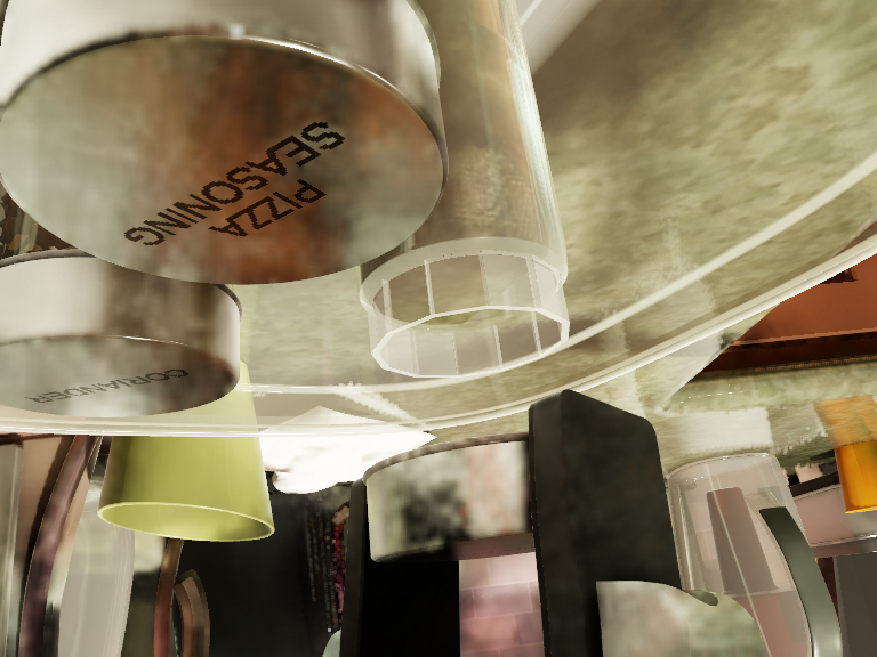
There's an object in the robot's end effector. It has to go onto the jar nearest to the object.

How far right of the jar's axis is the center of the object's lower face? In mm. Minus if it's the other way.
0.5
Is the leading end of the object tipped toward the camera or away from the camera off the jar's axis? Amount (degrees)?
0.7° away
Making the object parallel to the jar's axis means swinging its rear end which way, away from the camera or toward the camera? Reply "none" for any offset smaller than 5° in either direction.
none
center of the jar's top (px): (471, 346)
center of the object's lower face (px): (491, 463)
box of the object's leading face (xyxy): [362, 429, 621, 489]
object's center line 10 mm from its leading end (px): (499, 522)
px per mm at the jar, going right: 5.3
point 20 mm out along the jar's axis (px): (486, 451)
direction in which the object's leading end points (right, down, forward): [-0.10, -0.92, 0.38]
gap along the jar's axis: 22.7 mm
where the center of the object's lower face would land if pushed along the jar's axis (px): (473, 342)
